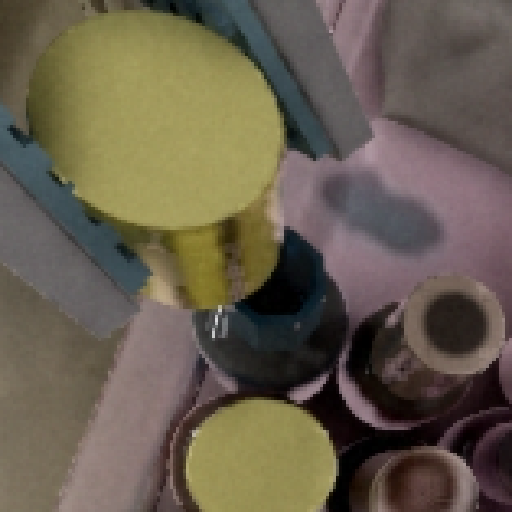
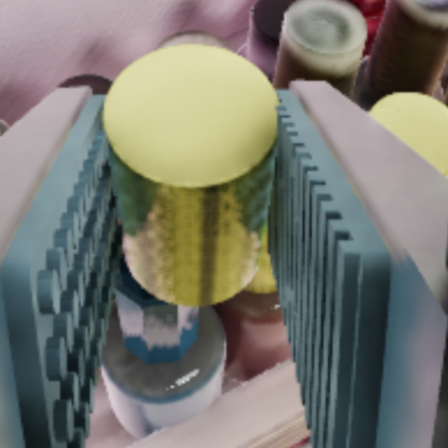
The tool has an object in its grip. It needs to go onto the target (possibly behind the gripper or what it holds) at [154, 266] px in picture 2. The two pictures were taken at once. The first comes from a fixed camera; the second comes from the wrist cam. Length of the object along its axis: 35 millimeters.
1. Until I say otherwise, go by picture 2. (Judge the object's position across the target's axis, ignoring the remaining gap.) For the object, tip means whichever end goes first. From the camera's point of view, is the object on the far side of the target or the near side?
The near side
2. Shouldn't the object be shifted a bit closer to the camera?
No
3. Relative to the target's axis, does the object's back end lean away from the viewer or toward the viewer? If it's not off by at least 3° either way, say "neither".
neither
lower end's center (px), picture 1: [193, 228]
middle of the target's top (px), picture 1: [273, 275]
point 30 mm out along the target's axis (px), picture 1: [273, 222]
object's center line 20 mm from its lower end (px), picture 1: [177, 175]
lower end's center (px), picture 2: [193, 243]
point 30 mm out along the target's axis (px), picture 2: [147, 179]
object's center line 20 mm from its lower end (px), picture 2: [192, 176]
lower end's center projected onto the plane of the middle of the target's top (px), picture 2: [192, 300]
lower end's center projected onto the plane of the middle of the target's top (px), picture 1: [205, 268]
